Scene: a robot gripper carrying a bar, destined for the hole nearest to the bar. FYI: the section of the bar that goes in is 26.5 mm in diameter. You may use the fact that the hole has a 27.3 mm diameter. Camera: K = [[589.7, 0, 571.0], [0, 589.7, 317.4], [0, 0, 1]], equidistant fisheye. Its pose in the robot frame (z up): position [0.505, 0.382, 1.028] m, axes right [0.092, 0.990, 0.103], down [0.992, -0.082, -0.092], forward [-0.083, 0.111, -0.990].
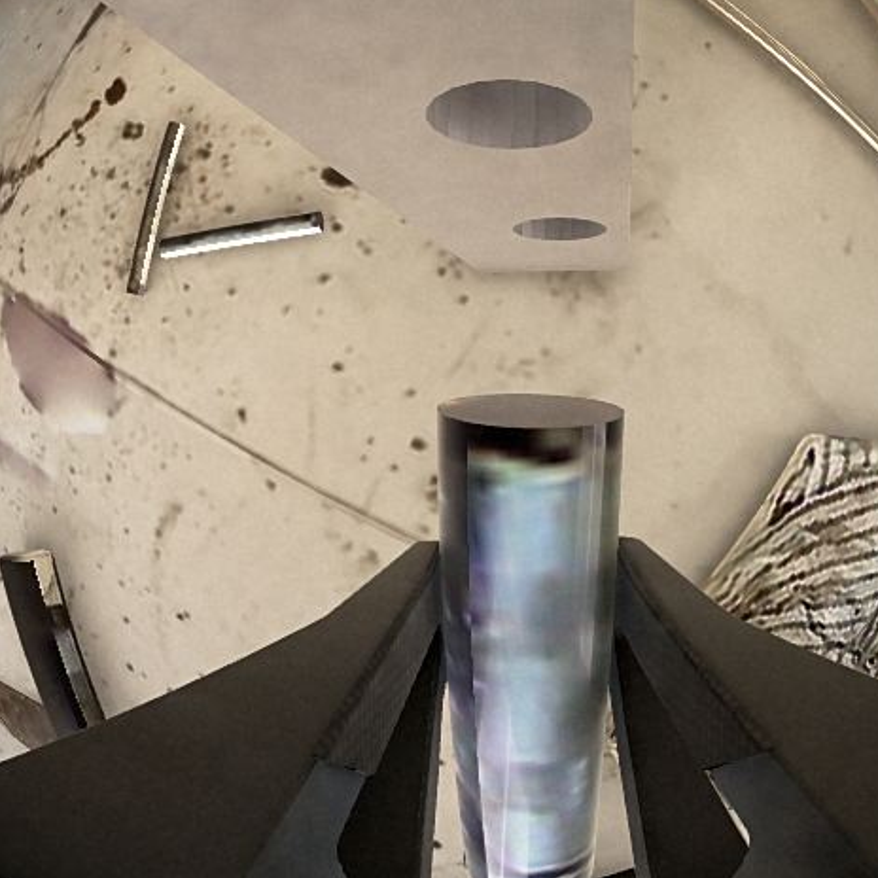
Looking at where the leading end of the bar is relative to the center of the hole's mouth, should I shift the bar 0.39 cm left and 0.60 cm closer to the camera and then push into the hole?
No. That move goes the wrong way. Swing the bar's rear end 7° closer to the camera, pivoting on its leading end. Shift the bar 0.39 cm left and 0.60 cm farther from the camera. Then push it straight in.
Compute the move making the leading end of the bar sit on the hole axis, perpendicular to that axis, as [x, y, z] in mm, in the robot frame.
[-0.3, -3.8, -6.0]
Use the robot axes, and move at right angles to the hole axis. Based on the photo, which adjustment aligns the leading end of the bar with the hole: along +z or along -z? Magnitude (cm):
0.60 cm -z
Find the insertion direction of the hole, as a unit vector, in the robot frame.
[-1.00, 0.09, 0.00]
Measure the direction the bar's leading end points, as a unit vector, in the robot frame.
[-0.99, 0.11, 0.12]
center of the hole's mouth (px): (509, 118)
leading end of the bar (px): (530, 408)
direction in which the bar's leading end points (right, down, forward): [0.03, -1.00, -0.03]
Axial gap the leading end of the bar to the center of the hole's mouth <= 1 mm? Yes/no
no
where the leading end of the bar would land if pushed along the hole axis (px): (533, 103)
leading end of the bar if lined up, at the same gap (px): (504, 405)
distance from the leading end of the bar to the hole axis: 0.71 cm
